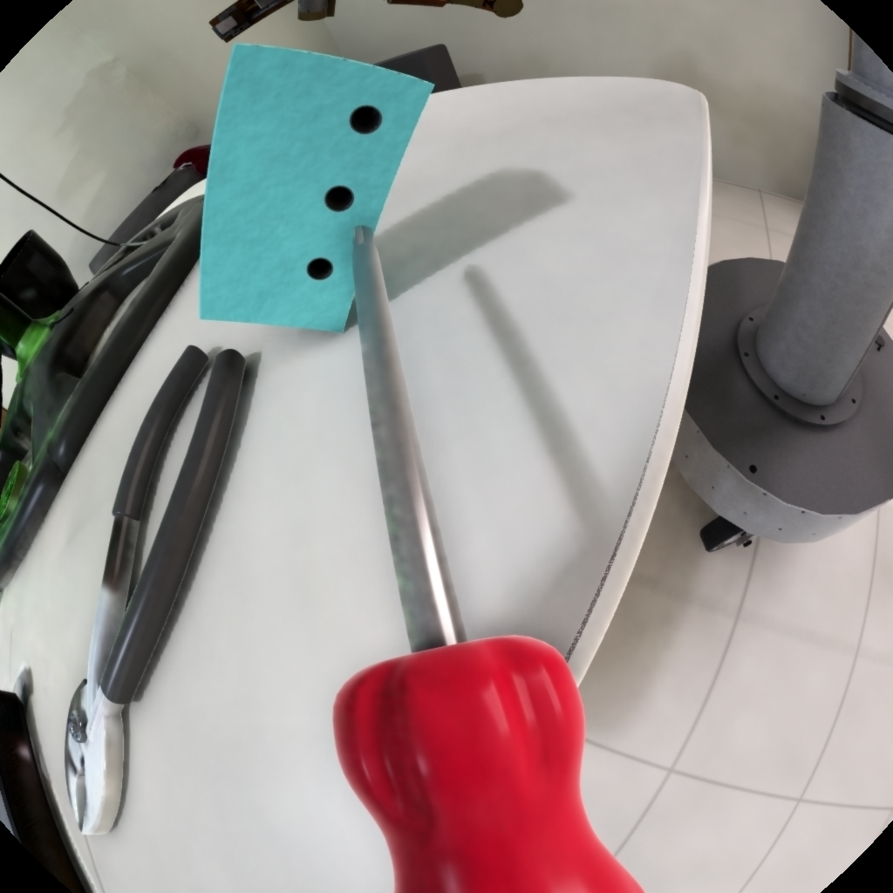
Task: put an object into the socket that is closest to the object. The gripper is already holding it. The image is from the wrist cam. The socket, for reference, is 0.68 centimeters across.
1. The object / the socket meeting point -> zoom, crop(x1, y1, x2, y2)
crop(250, 140, 420, 310)
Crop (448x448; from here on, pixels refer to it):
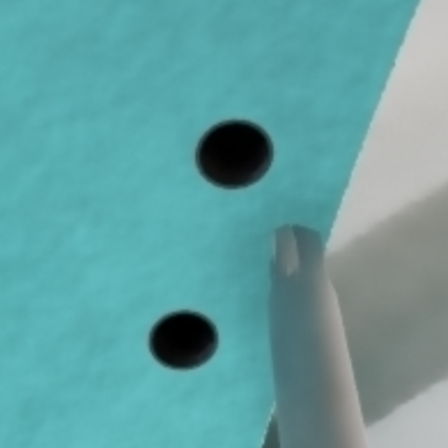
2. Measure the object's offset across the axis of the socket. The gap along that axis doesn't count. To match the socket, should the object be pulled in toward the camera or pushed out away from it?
Pulled in
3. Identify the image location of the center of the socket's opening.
[234, 154]
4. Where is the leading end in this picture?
[291, 229]
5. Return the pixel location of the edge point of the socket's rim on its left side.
[199, 159]
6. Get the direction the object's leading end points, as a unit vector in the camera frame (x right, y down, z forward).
[-0.22, -0.81, 0.55]
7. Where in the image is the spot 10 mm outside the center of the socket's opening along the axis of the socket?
[235, 191]
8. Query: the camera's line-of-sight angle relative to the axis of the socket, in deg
20
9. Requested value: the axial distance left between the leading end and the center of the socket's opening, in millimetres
8.0
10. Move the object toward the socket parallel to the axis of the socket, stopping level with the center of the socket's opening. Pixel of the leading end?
[286, 197]
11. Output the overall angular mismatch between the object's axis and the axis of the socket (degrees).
1
